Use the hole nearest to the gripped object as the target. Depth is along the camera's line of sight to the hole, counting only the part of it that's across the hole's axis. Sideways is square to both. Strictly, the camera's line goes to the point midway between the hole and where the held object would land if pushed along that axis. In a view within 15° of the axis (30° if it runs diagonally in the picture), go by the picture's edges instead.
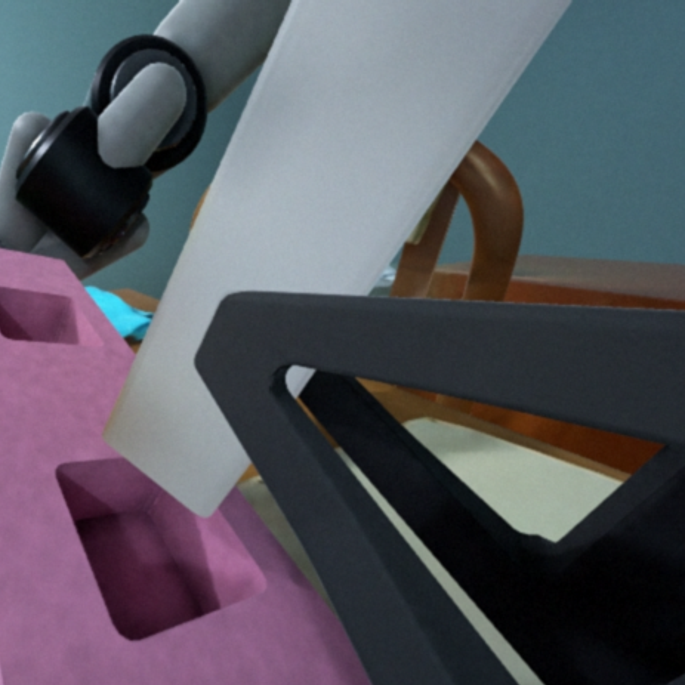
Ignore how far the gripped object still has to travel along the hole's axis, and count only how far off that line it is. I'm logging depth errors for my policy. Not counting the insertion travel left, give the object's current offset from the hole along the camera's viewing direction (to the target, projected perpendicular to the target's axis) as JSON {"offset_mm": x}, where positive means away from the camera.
{"offset_mm": 18}
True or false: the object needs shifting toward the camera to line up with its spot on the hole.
True
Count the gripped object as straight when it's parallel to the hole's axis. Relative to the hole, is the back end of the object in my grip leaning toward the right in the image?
No
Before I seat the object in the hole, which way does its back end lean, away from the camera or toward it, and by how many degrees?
Away from the camera, by 2 degrees.
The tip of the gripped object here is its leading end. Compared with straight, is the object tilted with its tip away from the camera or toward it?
It's tilted with its tip toward the camera.
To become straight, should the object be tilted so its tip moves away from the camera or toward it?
It should be tilted so its tip moves away from the camera.
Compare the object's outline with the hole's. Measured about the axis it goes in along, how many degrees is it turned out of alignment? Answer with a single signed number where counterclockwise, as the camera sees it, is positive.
+27 degrees
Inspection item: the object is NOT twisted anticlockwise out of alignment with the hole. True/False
False
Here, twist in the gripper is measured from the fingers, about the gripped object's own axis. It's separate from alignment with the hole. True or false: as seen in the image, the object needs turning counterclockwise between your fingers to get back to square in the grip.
False
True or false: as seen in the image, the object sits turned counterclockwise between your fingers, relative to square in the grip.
True
